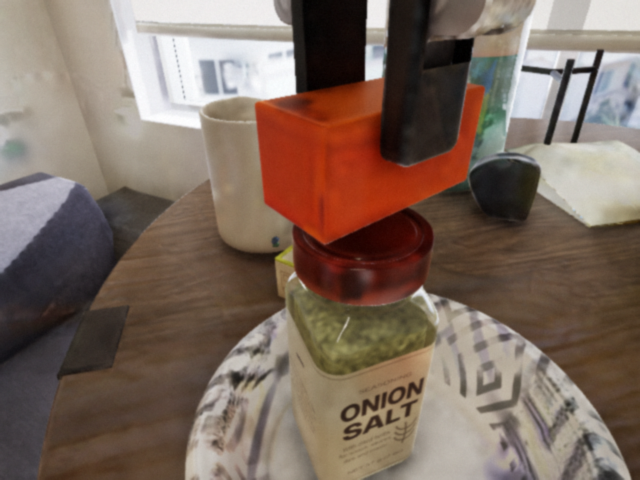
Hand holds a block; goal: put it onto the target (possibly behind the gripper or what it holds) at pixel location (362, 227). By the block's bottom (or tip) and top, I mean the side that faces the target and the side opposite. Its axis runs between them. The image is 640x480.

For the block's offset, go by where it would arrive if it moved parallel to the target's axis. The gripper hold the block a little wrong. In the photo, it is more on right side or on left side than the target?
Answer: Right side
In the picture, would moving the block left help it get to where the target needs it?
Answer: Yes
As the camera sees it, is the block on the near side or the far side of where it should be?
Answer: the far side
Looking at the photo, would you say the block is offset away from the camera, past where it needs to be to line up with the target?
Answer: Yes
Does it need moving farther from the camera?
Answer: No.
